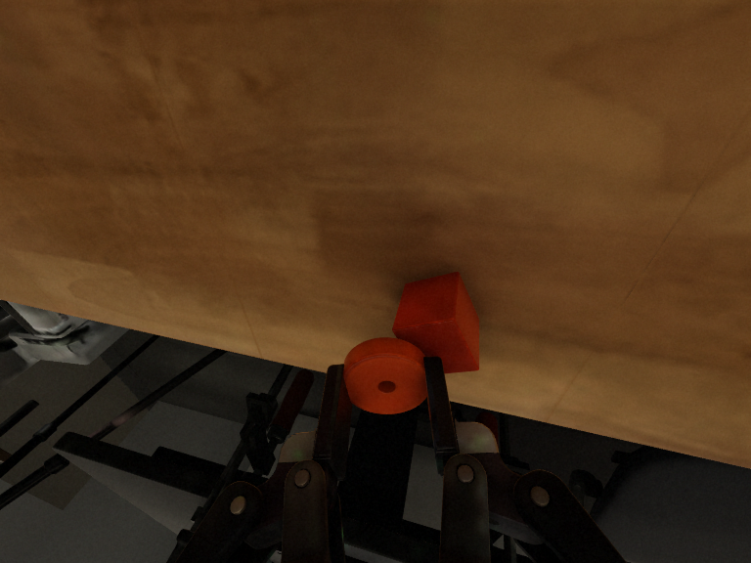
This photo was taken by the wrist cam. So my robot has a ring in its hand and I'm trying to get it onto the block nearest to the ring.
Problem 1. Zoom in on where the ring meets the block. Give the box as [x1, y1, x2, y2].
[220, 180, 530, 490]
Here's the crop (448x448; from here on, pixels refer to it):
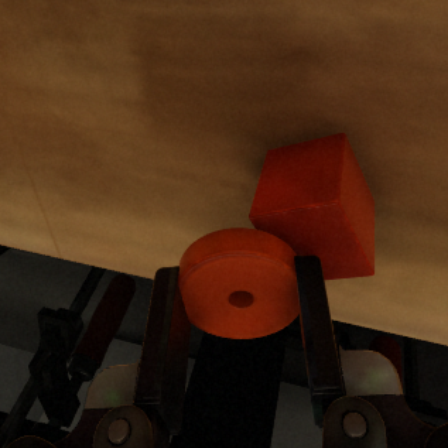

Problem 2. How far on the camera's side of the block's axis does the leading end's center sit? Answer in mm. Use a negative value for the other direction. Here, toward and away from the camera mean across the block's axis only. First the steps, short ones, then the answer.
Leading end at [239, 272], block at [311, 247]
Gap along the axis ≈ 8.6 mm
Pushed straight on, it lands at [246, 250]
Its miss has a component of 18.2 px farther from the camera
Scale that way ≈ 2.07 px/mm
Offset = 18.2 / 2.07 = 8.8 mm
Answer: -8.8

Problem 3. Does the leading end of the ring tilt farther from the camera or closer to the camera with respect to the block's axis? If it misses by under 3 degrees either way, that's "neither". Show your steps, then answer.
If it were straight, the ring would be seen about 55° from end-on
It's seen about 47° from end-on
Its rear end leans 55 - 47 = 8° closer to the camera, so its leading end points farther from the camera
Answer: Farther

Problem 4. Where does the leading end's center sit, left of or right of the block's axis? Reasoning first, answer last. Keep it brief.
Leading end at [239, 272], block at [311, 247]
Gap along the axis ≈ 8.6 mm
Pushed straight on, it lands at [246, 250]
Its miss has a component of 63.4 px left
Scale that way ≈ 3.3 px/mm
Offset = 63.4 / 3.3 = 19.2 mm
Answer: Left

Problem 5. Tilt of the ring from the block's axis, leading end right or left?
Left

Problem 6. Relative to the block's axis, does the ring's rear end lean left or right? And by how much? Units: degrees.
12 degrees right
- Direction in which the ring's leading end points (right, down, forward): [0.03, -0.52, 0.85]
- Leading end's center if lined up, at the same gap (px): [308, 271]
